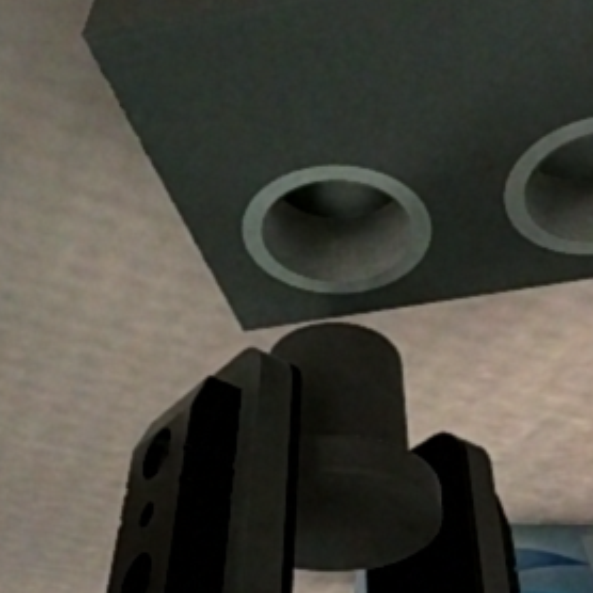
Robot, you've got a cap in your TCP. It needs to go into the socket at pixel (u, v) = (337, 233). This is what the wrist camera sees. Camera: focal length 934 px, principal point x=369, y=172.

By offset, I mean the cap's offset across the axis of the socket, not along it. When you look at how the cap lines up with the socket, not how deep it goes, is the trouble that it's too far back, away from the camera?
Yes

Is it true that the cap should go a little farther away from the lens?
No

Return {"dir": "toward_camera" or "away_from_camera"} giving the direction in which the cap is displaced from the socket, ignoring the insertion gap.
{"dir": "away_from_camera"}
